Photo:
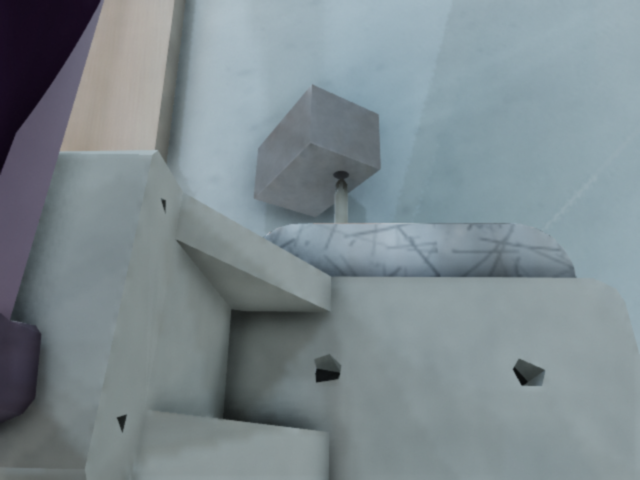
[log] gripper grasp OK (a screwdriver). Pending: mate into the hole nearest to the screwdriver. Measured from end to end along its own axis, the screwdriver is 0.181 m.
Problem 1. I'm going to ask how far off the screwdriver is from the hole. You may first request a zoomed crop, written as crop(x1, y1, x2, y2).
crop(290, 140, 390, 240)
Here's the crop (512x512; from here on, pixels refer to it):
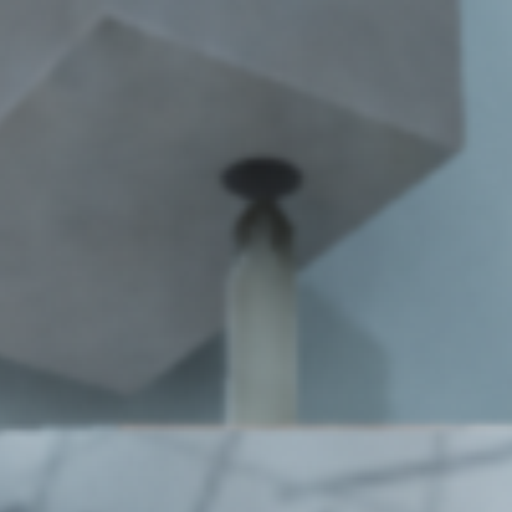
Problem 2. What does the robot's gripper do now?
It's lined up and straight, so push it straight in.
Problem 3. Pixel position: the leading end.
(263, 200)
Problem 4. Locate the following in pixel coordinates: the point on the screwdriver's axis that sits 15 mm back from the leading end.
(262, 367)
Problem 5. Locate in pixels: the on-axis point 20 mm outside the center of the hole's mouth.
(261, 405)
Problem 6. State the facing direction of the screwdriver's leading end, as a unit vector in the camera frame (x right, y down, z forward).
[0.03, -0.90, 0.44]
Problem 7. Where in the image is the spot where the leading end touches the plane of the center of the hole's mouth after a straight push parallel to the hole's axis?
(263, 177)
